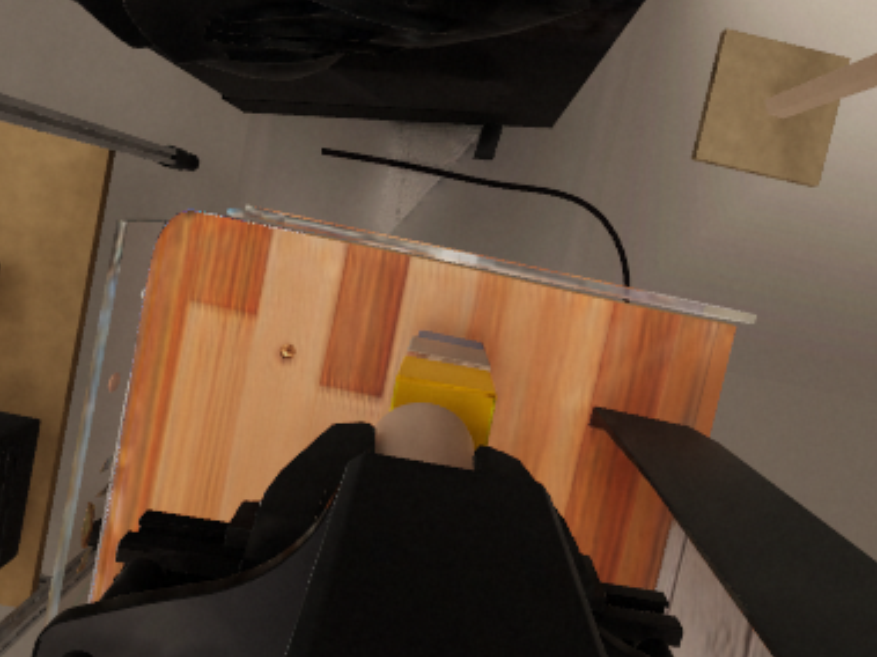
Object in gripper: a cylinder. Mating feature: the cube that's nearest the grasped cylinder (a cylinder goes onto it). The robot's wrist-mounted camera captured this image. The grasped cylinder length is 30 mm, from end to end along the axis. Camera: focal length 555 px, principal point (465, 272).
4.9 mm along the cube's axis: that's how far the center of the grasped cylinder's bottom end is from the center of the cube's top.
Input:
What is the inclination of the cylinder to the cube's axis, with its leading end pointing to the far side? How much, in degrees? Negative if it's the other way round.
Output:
-9

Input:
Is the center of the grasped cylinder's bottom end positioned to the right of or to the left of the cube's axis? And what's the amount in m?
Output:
0.0045 m left

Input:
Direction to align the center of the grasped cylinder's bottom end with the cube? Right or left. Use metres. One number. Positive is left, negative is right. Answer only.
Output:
-0.0045

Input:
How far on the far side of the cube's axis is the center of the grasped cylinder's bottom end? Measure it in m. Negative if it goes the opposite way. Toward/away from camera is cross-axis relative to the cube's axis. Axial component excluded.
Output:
0.0032

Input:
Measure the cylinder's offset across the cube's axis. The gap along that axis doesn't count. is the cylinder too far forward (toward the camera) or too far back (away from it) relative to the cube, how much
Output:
too far back, 3.2 mm
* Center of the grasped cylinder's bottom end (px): (420, 449)
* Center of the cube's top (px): (438, 433)
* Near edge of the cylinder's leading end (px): (424, 401)
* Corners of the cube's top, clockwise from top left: (395, 375), (498, 394), (479, 490), (377, 472)
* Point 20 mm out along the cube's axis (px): (436, 461)
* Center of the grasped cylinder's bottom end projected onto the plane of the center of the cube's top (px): (421, 443)
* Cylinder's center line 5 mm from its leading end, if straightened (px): (419, 457)
